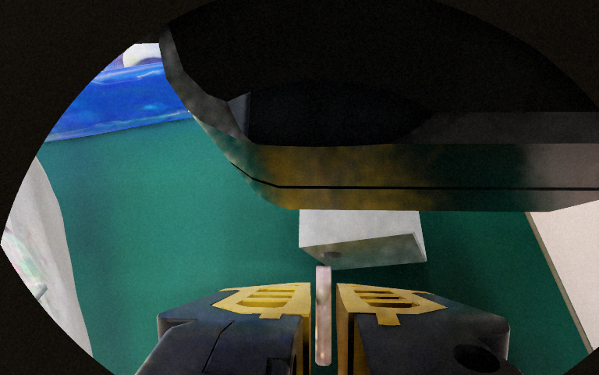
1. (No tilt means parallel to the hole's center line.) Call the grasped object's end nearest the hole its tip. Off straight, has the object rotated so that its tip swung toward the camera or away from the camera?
Toward the camera
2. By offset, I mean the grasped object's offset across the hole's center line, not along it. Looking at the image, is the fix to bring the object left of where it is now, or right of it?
The fix is to bring it right.
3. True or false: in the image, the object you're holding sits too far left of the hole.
True
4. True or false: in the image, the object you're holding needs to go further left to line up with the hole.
False
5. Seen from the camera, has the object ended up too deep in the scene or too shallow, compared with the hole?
Too deep
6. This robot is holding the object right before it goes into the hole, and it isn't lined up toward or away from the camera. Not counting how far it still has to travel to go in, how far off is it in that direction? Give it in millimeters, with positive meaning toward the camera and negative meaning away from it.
-2 mm
